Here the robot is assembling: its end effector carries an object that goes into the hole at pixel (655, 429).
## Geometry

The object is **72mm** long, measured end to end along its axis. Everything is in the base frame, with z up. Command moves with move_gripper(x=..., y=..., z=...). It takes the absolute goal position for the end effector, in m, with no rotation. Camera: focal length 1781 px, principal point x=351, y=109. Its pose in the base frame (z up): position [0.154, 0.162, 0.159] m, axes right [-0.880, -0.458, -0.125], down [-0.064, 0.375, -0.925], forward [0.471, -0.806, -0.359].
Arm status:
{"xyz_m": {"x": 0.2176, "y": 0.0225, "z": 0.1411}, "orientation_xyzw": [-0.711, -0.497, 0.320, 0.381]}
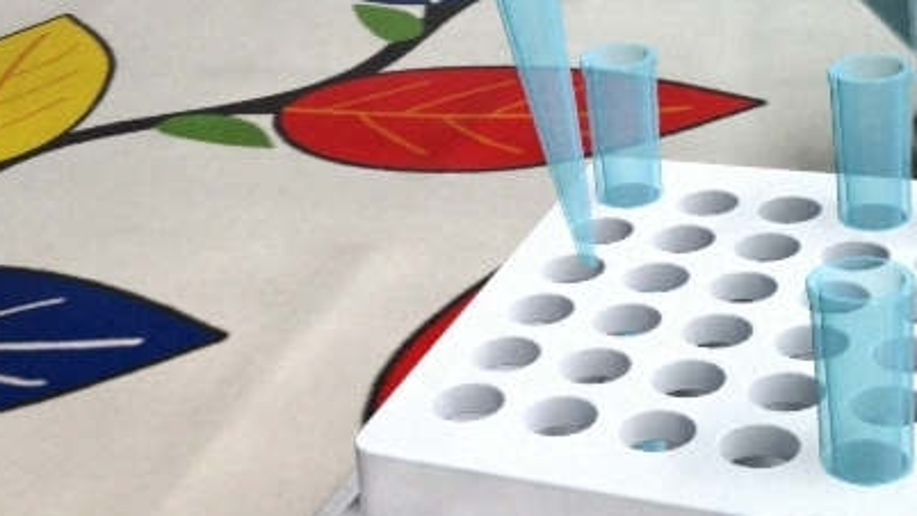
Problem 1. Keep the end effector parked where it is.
move_gripper(x=0.2176, y=0.0225, z=0.1411)
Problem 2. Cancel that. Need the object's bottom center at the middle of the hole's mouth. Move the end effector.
move_gripper(x=0.2137, y=0.0183, z=0.1208)
